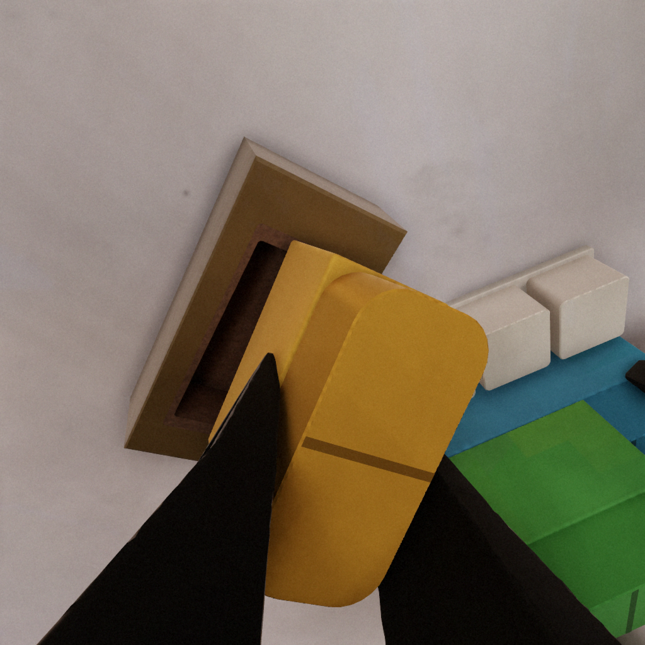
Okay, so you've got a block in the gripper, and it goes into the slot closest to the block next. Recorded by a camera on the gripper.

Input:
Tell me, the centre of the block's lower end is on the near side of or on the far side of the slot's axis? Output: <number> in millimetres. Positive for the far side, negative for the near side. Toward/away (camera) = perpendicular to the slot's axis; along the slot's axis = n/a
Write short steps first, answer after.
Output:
Leading end at (296, 359), slot at (261, 349)
Gap along the axis ≈ 10.8 mm
Pushed straight in, it lands at (288, 339)
Its miss has a component of 1.8 px to the near side
Scale that way ≈ 2.7 px/mm
Offset = 1.8 / 2.7 = 0.7 mm
Final answer: -0.7
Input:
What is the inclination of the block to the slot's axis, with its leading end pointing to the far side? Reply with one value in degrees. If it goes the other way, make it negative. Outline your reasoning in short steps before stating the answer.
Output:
Leading end at (296, 359)
50 mm back along its center line: (356, 440)
If it were straight, that would be at (348, 501)
The difference has a component of 46.2 px to the near side
At about 3.37 px/mm, that's 46.2 / 3.37 = 13.7 mm
Its rear end leans asin(13.7 / 50) = 16° that way, so its leading end points to the far side
Final answer: 16
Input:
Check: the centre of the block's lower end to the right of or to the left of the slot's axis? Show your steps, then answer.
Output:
Leading end at (296, 359), slot at (261, 349)
Gap along the axis ≈ 10.8 mm
Pushed straight in, it lands at (288, 339)
Its miss has a component of 29.2 px right
Scale that way ≈ 3.3 px/mm
Offset = 29.2 / 3.3 = 8.8 mm
Final answer: Right
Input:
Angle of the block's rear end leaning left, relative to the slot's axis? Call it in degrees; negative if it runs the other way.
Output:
-5
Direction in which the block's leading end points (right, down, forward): [-0.28, -0.23, 0.93]
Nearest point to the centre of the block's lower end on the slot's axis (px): (267, 370)
